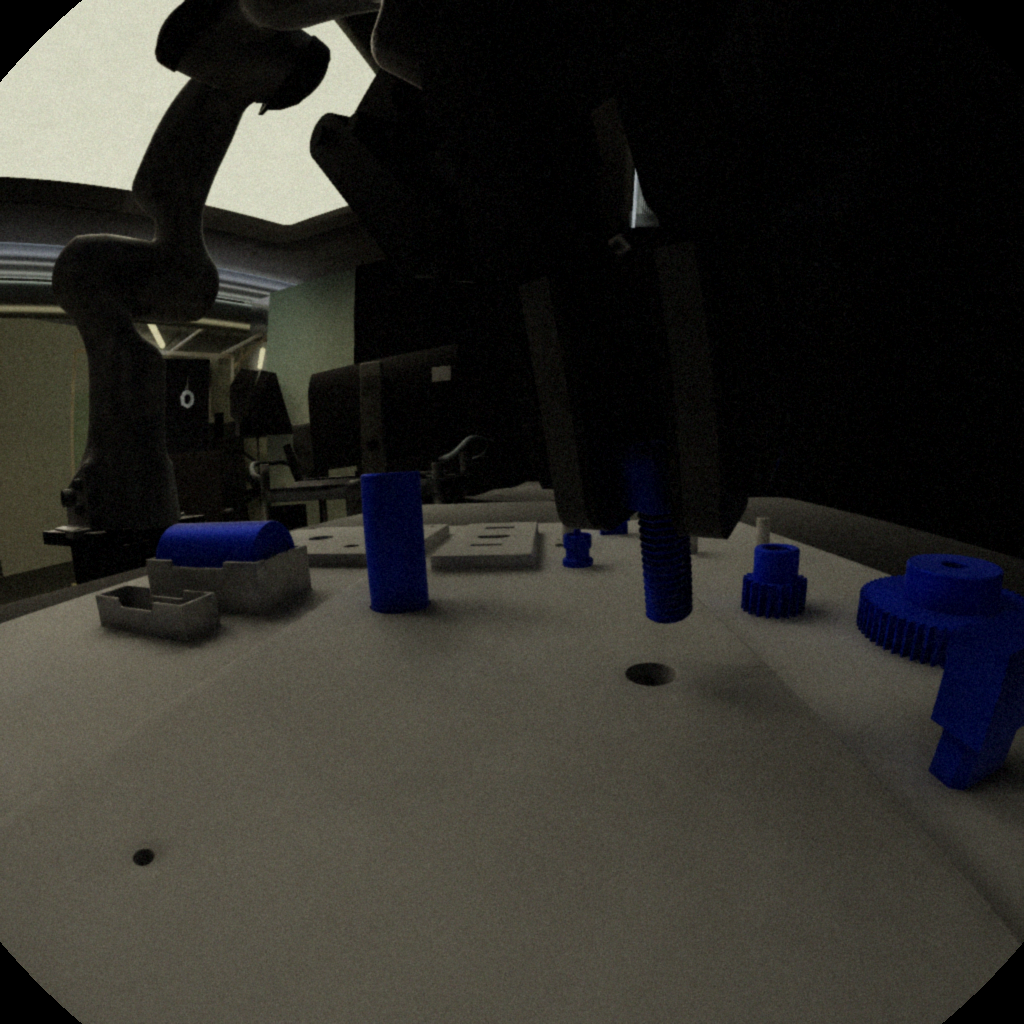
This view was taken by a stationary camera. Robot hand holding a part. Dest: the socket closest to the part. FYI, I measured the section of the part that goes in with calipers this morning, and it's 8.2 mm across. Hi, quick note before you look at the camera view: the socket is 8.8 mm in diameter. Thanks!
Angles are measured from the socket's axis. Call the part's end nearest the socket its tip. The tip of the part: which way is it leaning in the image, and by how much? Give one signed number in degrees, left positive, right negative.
-5°
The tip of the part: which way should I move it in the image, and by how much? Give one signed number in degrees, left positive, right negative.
5°
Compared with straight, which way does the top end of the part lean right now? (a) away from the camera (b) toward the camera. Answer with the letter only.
b
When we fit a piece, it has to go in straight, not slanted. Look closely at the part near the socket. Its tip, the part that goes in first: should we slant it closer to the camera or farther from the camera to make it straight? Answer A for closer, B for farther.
A
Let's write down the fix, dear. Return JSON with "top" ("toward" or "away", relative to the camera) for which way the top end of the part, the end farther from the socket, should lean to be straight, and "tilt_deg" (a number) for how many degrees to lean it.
{"top": "away", "tilt_deg": 14}
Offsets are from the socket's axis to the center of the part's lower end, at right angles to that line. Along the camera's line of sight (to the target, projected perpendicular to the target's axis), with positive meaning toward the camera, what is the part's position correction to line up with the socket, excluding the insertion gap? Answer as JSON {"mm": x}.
{"mm": 2.5}
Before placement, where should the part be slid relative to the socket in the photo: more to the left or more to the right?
It should be slid more to the left.
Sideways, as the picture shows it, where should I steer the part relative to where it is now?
Further left
